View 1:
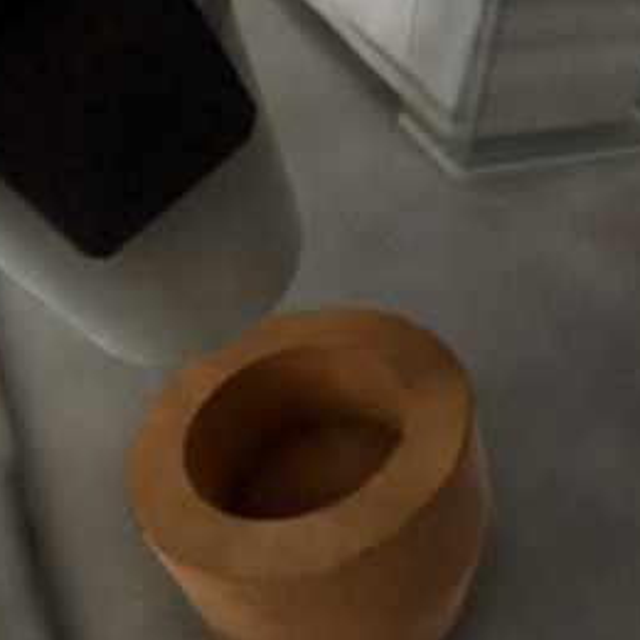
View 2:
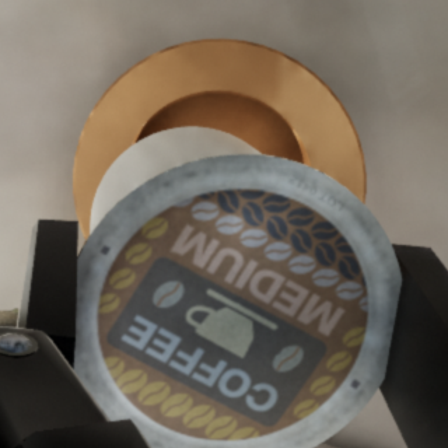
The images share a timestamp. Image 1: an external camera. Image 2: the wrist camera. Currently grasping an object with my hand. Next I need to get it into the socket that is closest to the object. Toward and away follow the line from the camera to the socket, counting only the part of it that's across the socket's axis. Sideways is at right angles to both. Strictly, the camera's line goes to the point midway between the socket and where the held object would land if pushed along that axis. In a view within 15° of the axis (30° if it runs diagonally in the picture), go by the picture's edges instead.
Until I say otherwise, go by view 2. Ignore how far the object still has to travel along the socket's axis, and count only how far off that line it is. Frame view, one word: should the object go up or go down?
up
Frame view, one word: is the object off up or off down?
down
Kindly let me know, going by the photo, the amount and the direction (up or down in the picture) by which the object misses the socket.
Down, 2.5 mm
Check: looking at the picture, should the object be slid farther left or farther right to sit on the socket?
Farther right
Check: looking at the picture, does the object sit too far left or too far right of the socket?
Too far left
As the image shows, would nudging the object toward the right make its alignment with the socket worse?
No
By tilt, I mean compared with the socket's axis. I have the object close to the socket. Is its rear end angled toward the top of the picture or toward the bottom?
Bottom
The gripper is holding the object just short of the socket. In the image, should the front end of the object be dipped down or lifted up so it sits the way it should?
down
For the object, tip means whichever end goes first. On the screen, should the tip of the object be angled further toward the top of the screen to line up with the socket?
No
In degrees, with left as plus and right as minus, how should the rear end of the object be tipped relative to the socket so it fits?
+10°
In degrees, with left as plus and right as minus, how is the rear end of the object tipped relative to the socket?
-10°
